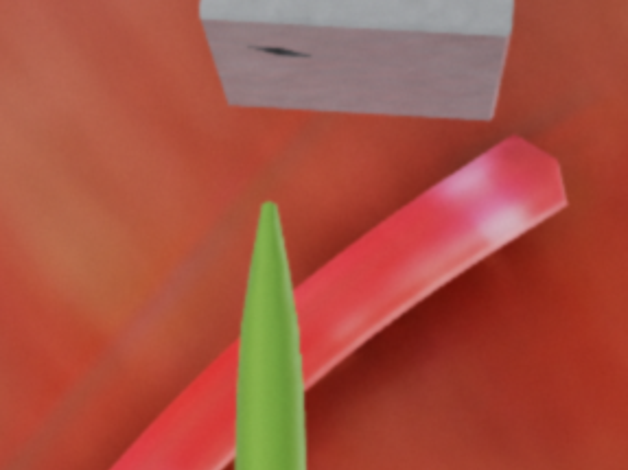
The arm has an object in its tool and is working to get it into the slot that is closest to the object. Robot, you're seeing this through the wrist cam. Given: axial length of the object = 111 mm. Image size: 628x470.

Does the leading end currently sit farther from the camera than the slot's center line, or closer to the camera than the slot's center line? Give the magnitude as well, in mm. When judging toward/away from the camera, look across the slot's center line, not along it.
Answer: closer, 2.4 mm

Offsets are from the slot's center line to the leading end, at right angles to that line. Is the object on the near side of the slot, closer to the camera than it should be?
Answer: Yes

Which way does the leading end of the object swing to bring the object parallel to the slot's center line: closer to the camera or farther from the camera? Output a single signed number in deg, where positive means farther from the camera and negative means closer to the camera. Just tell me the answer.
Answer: -2
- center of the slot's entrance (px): (281, 51)
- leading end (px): (269, 201)
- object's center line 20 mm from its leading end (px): (270, 409)
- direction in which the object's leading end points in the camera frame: [-0.01, -0.98, 0.20]
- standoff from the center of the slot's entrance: 15.7 mm
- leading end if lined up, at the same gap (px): (268, 207)
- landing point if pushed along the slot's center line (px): (281, 44)
